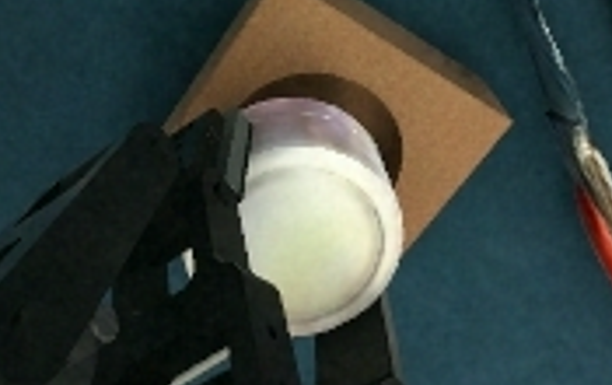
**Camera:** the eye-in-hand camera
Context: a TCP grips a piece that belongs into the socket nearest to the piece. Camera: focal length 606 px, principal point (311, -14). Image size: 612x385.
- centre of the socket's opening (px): (312, 156)
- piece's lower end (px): (288, 183)
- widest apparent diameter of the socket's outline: 182 px
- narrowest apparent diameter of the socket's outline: 160 px
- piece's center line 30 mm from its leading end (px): (294, 244)
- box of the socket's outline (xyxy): [220, 72, 402, 234]
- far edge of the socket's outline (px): (313, 234)
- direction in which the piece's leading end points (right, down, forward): [-0.09, -0.23, 0.97]
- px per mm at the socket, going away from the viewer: 2.7
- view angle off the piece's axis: 32 degrees
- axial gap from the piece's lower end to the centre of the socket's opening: 10.4 mm
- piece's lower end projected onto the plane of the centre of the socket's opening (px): (289, 164)
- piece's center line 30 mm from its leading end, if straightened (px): (288, 249)
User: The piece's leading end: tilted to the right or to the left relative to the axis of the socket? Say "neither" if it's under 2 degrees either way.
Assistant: left
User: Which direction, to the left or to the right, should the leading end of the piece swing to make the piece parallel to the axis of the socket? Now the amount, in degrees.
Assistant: right, 3 degrees
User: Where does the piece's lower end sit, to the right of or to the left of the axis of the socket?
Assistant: left
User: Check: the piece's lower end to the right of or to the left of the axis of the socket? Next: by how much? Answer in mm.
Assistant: left, 7.7 mm
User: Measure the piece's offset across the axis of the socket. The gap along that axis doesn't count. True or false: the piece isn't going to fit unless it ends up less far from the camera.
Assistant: True
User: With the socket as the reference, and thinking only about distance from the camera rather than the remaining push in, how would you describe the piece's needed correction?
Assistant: Closer to the camera
